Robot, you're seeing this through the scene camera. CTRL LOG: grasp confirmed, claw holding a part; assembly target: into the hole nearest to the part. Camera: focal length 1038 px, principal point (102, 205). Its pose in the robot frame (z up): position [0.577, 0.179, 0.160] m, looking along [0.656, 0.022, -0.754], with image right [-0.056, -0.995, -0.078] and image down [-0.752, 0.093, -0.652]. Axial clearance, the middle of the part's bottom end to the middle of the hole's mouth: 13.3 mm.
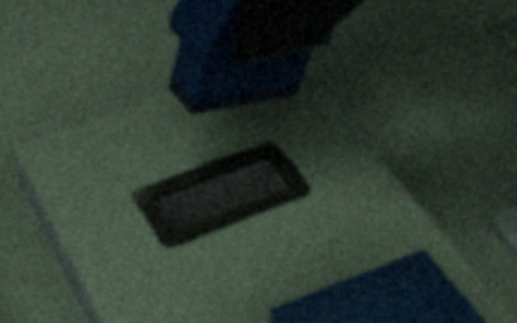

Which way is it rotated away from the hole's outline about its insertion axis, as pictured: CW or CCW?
CCW
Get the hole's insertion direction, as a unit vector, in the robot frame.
[0.00, 0.00, -1.00]
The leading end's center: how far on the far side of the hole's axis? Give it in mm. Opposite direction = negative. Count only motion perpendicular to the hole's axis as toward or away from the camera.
7.8
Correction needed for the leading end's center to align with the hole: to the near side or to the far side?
Near side
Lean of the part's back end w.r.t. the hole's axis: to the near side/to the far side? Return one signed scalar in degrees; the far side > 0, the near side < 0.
9.5
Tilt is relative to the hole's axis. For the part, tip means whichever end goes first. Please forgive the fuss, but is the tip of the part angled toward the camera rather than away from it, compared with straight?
Yes
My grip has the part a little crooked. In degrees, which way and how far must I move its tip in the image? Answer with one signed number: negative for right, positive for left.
-12.7°
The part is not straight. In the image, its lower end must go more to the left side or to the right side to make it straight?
right
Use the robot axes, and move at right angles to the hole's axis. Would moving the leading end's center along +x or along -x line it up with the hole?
-x
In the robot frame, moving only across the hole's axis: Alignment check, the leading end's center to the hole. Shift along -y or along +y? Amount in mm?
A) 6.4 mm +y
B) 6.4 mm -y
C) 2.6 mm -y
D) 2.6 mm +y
D
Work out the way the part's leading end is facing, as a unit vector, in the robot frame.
[-0.13, 0.24, -0.96]
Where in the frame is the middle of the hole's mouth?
(221, 192)
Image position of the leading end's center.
(233, 91)
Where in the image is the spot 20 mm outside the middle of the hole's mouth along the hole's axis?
(222, 94)
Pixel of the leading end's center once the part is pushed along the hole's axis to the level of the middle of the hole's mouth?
(231, 154)
